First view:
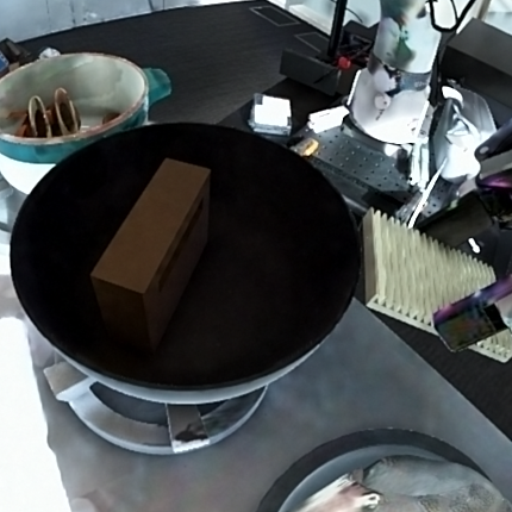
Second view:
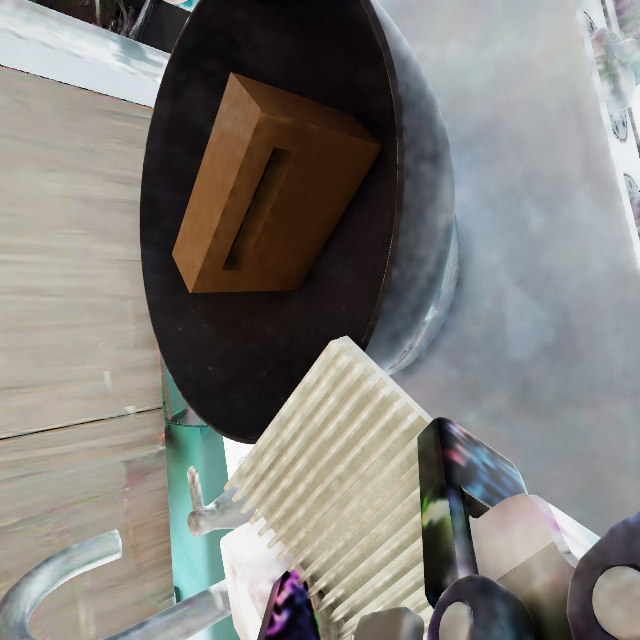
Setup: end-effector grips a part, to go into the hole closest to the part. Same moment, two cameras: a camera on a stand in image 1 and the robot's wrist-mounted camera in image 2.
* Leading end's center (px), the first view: (369, 251)
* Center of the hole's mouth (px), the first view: (182, 242)
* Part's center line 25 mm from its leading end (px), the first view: (416, 272)
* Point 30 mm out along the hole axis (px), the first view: (239, 259)
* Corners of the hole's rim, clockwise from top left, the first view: (203, 196), (202, 209), (159, 294), (158, 281)
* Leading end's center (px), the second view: (279, 418)
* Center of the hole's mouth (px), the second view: (255, 216)
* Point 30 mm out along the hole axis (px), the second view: (288, 267)
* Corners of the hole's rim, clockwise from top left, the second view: (274, 147), (297, 152), (241, 270), (221, 270)
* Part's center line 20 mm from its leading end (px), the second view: (332, 478)
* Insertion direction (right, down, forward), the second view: [-0.47, -0.74, 0.47]
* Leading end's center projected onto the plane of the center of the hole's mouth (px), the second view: (175, 210)
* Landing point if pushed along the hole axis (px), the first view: (180, 197)
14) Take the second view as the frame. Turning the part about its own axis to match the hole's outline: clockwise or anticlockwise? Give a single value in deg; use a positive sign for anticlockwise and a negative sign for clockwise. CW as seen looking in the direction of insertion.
9.9
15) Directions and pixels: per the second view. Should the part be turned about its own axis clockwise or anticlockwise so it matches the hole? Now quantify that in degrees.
9.9° anticlockwise
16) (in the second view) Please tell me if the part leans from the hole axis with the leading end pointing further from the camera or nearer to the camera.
Nearer
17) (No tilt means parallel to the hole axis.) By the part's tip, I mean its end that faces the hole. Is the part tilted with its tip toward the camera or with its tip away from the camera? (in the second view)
It's tilted 6.8° with its tip toward the camera.
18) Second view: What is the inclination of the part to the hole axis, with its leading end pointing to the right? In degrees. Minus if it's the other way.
-12.9
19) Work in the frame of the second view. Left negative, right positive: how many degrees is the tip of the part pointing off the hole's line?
-12.9°
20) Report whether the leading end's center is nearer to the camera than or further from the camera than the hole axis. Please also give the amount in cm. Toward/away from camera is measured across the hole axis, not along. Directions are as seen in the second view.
2.1 cm nearer
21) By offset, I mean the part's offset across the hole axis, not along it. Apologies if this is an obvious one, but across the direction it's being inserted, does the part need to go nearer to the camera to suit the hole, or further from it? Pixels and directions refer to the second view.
further
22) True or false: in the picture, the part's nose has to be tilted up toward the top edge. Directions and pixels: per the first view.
False
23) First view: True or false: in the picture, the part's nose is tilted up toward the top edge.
True
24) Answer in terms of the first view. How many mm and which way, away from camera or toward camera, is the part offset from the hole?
26 mm toward the camera.
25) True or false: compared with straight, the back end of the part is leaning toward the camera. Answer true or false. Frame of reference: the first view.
false
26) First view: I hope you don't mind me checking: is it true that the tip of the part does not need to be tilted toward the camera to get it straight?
Yes
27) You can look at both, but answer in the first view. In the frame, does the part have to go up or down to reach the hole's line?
It has to go down in the frame.
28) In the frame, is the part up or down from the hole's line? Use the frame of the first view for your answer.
It's up from the line in the frame.
